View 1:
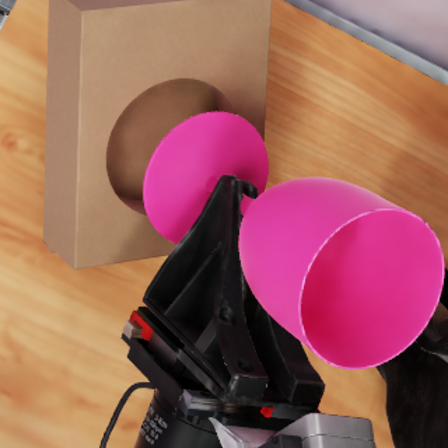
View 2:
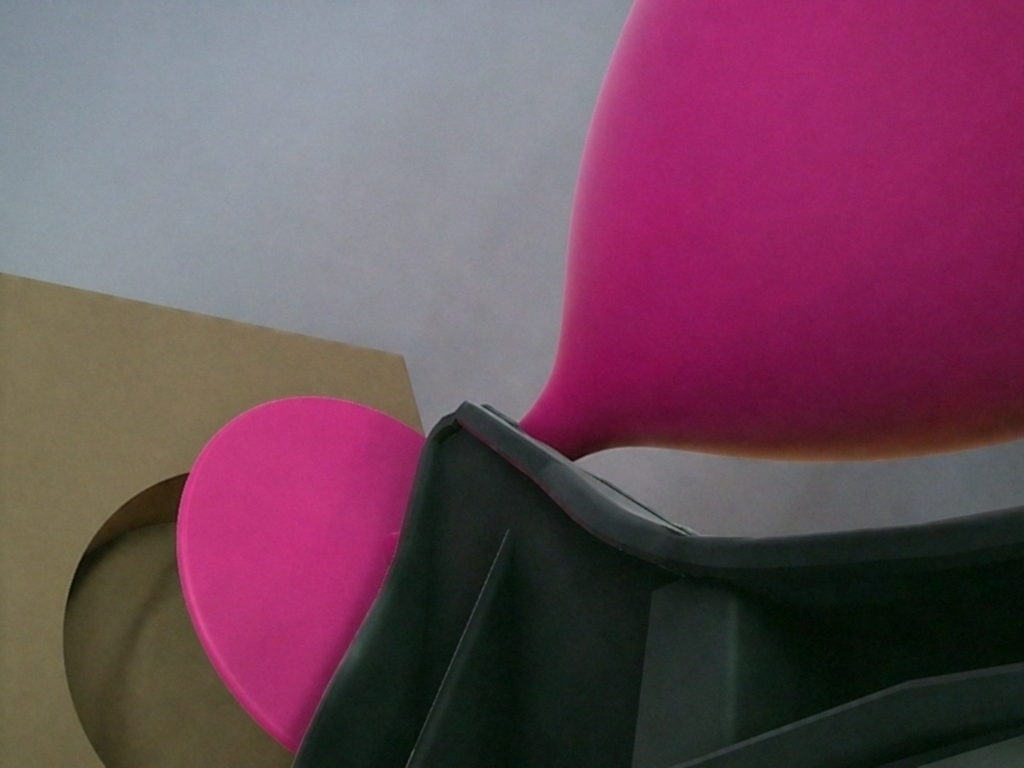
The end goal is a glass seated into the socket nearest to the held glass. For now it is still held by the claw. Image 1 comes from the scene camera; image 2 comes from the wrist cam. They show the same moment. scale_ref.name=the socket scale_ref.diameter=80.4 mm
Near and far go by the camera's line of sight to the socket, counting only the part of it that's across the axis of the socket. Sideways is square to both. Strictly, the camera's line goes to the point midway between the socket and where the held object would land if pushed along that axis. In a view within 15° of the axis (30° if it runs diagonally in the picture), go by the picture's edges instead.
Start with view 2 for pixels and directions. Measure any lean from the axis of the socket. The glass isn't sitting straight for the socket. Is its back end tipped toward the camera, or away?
Away
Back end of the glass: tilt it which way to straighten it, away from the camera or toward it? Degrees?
Toward the camera, 3°
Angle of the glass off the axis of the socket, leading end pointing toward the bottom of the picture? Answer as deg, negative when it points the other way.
0
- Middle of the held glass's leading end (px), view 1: [205, 178]
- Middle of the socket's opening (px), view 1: [173, 148]
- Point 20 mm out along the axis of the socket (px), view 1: [189, 161]
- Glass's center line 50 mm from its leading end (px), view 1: [252, 209]
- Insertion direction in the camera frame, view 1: [-0.49, -0.35, 0.80]
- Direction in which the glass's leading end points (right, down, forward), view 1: [-0.53, -0.31, 0.79]
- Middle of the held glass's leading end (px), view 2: [377, 577]
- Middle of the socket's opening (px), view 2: [271, 640]
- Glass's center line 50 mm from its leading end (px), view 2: [564, 424]
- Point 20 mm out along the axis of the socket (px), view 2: [320, 598]
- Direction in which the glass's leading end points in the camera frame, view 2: [-0.64, 0.57, 0.52]
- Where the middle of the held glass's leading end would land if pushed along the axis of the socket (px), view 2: [279, 658]
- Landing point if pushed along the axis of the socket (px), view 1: [175, 154]
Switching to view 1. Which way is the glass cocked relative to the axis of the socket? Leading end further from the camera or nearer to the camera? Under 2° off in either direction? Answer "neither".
neither
